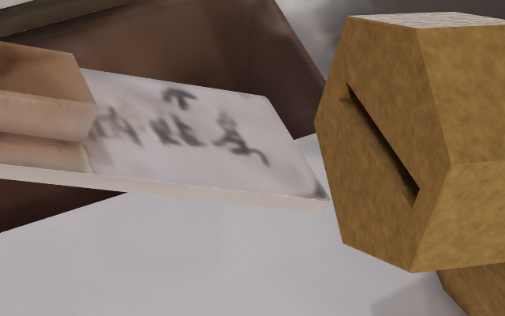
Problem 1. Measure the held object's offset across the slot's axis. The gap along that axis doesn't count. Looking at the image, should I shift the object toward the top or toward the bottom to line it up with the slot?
Shift it toward the top of the image.
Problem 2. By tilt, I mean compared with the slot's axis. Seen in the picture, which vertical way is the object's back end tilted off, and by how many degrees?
Up, 10.2°
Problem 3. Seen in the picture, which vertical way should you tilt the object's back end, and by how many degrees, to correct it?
Down, 10.2°
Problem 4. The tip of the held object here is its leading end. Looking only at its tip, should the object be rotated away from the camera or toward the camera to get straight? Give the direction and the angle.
Toward the camera, 7.7°
